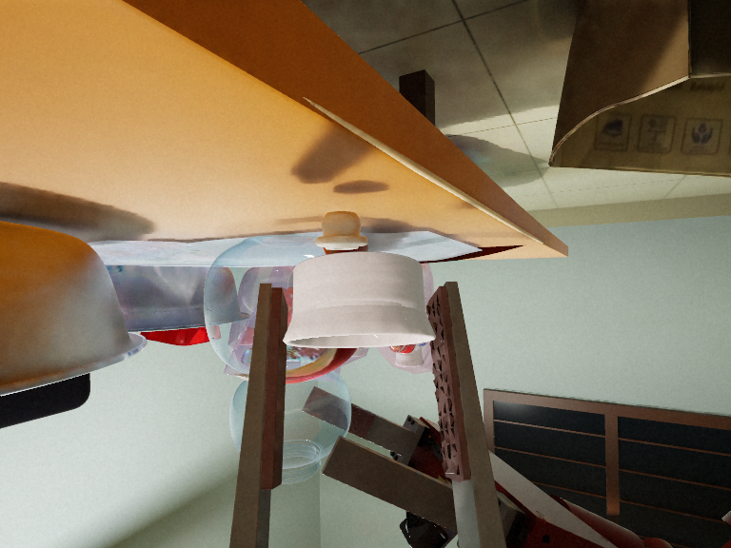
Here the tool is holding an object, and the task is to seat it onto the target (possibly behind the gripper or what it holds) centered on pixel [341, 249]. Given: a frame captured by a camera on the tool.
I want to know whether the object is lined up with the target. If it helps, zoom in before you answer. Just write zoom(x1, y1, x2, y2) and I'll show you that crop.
zoom(230, 210, 430, 410)
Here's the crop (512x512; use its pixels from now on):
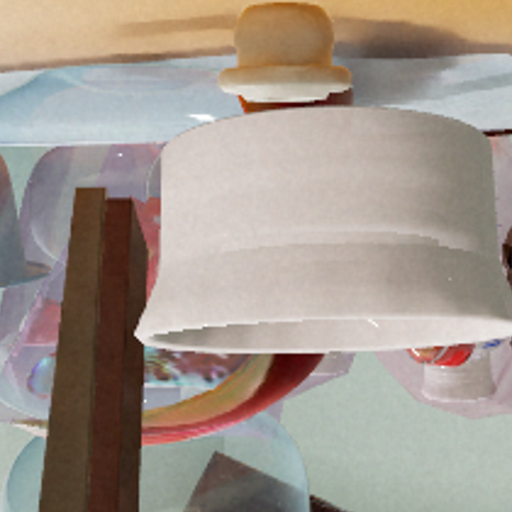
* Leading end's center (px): (327, 154)
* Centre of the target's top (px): (285, 99)
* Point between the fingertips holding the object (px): (328, 221)
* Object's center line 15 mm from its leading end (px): (330, 271)
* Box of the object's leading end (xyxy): [162, 105, 490, 190]
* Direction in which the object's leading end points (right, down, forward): [-0.03, -0.97, 0.25]
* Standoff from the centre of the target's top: 7.2 mm
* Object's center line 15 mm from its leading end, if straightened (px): (329, 271)
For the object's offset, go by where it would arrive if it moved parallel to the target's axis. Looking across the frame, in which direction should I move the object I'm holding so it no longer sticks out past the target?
To the left.
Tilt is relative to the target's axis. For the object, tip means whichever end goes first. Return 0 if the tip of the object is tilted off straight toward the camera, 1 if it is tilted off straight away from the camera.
1
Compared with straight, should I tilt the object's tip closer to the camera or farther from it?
Closer to the camera.
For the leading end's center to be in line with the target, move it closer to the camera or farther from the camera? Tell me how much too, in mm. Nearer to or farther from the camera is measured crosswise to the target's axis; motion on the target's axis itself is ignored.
Hard to tell from this view: somewhere between 2.0 mm closer and 16.0 mm farther. I'd look again from closer, or from another side.
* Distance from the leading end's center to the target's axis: 5.6 mm
